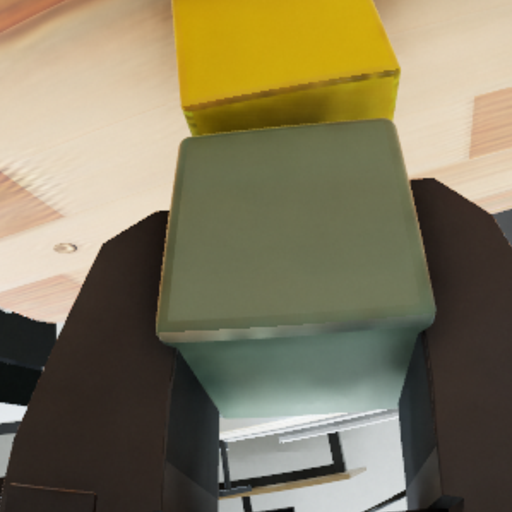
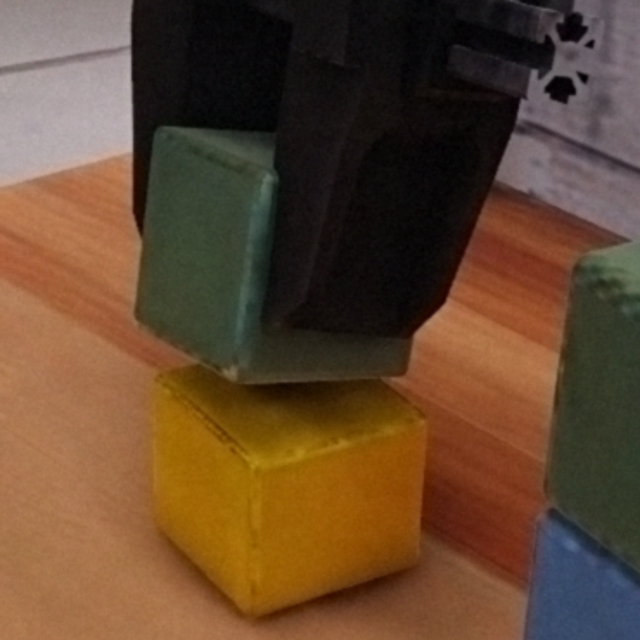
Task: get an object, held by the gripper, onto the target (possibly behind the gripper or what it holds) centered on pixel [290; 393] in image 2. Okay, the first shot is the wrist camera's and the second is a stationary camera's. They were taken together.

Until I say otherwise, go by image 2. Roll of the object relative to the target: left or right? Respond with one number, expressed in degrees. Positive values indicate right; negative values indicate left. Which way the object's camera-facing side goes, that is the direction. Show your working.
Across its leading end, its midline runs from (179,356) to (354,350)
Matched to the target, that would run from (177,355) to (356,351)
So it's rolled about 2° right
=> 2

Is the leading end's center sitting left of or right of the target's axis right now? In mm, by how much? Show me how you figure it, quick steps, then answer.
Leading end at (270,353), target at (290,393)
Gap along the axis ≈ 6.3 mm
Pushed straight on, it lands at (269,392)
Its miss has a component of 21.7 px left
Scale that way ≈ 7.02 px/mm
Offset = 21.7 / 7.02 = 3.1 mm
=> 3.1 mm left

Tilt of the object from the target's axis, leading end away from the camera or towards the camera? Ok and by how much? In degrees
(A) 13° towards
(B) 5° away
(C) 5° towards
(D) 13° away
A

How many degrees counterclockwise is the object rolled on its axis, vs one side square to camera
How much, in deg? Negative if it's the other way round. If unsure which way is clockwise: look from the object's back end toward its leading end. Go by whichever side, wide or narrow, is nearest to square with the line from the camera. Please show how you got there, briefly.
Across its leading end, its midline runs from (179,356) to (354,350)
Square to the camera, that would run from (164,338) to (373,368)
So it's rolled about 35° counterclockwise
=> 35

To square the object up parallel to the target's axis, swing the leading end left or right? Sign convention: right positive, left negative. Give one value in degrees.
6

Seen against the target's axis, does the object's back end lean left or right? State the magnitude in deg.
6° right
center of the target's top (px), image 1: (299,148)
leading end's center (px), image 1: (296,194)
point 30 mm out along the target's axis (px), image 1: (342,343)
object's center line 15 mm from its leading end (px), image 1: (300,281)
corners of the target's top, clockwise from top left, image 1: (178,108), (406,68), (385,179), (217,210)
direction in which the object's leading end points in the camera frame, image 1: [-0.02, -0.80, 0.60]
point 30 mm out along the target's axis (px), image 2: (297,201)
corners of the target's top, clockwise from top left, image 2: (149,370), (323,328), (433,416), (253,466)
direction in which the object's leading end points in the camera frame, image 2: [-0.18, 0.94, 0.29]
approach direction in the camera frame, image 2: [-0.10, 0.85, 0.52]
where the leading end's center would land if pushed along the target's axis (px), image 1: (288,159)

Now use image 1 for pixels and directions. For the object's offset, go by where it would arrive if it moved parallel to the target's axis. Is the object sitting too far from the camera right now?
Yes
